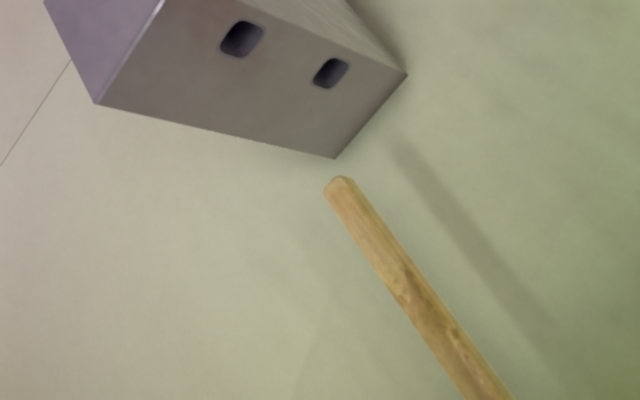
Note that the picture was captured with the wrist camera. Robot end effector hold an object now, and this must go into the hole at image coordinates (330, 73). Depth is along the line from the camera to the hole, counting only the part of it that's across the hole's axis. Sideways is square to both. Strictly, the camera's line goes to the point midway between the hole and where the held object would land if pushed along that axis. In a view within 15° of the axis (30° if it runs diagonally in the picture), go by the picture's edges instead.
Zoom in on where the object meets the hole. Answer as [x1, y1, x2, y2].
[150, 0, 460, 310]
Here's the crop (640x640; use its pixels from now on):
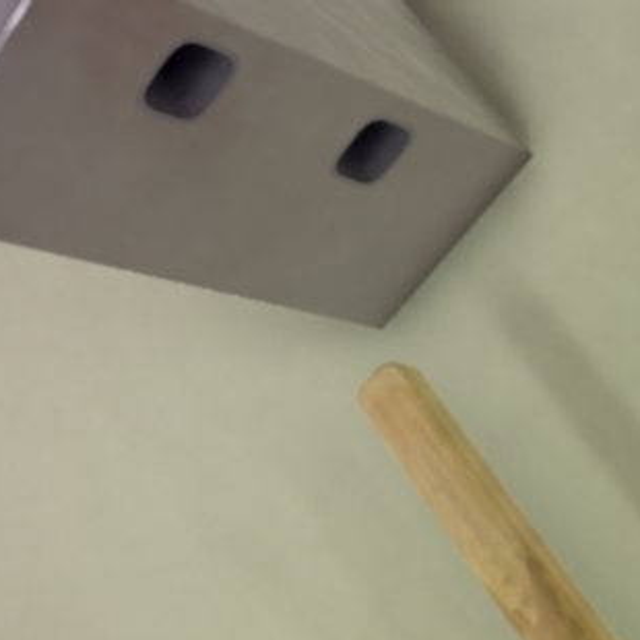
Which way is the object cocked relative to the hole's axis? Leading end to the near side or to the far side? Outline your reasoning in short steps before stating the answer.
Leading end at [382, 378]
20 mm back along its center line: [473, 505]
If it were straight, that would be at [470, 504]
The difference has a component of 3.1 px to the far side
At about 3.61 px/mm, that's 3.1 / 3.61 = 0.9 mm
Its back end leans asin(0.9 / 20) = 3° that way, so its leading end points to the near side
Answer: Near side
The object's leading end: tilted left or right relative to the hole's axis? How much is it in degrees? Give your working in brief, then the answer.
Leading end at [382, 378]
20 mm back along its center line: [473, 505]
If it were straight, that would be at [470, 504]
The difference has a component of 1.8 px right
At about 8.85 px/mm, that's 1.8 / 8.85 = 0.2 mm
Its back end leans asin(0.2 / 20) = 1° that way, so its leading end points left
Answer: 1° left
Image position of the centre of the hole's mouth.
[373, 152]
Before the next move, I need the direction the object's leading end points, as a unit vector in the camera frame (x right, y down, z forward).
[-0.51, -0.73, 0.45]
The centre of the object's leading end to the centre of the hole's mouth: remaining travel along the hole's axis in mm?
27.5 mm
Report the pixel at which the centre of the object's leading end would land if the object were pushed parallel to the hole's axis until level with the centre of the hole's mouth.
[276, 225]
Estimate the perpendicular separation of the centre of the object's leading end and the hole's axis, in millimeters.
15.5
